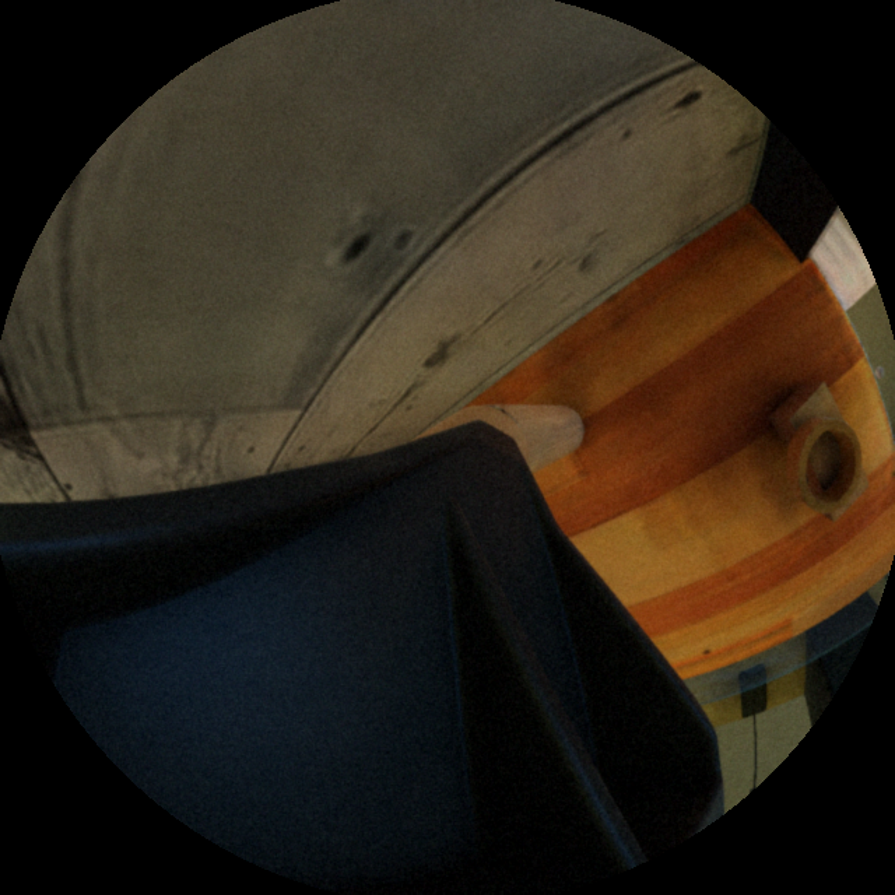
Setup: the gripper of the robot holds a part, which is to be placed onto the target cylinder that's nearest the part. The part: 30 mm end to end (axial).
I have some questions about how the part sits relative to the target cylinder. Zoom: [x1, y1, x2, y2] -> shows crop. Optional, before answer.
[400, 350, 590, 540]
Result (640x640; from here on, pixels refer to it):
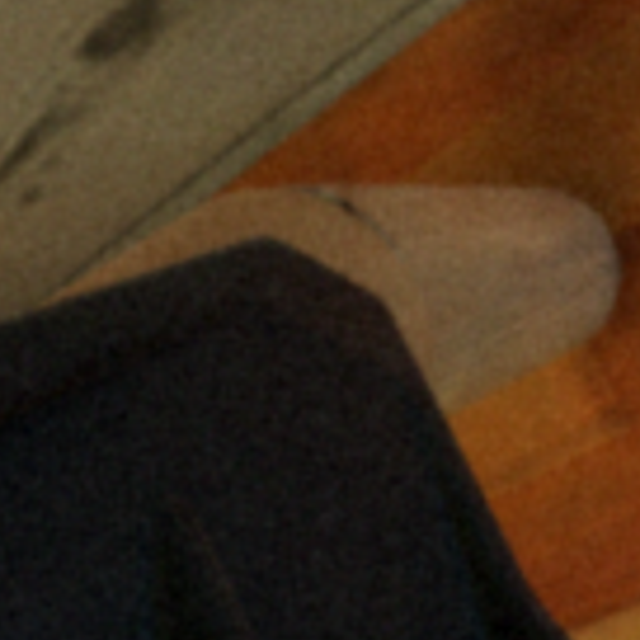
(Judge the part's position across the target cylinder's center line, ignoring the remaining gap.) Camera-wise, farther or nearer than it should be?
Nearer
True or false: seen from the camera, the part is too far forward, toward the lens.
True
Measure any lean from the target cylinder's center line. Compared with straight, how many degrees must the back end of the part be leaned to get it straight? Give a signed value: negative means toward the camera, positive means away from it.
+6.9°
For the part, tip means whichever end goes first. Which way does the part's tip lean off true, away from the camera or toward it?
Away
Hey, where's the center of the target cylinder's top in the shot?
(287, 333)
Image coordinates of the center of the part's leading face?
(278, 340)
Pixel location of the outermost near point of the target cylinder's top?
(420, 301)
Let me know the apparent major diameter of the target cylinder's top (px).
295 px
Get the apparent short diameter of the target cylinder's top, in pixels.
253 px
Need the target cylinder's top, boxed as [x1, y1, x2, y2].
[168, 186, 424, 478]
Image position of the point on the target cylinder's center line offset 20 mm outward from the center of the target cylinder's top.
(170, 361)
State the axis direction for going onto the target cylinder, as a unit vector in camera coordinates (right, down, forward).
[0.59, -0.11, 0.80]
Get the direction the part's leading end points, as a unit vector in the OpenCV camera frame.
[0.42, -0.34, 0.84]
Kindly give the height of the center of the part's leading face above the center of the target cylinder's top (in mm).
7 mm
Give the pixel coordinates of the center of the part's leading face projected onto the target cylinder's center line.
(248, 343)
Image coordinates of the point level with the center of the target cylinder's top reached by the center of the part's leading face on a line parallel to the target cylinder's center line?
(316, 331)
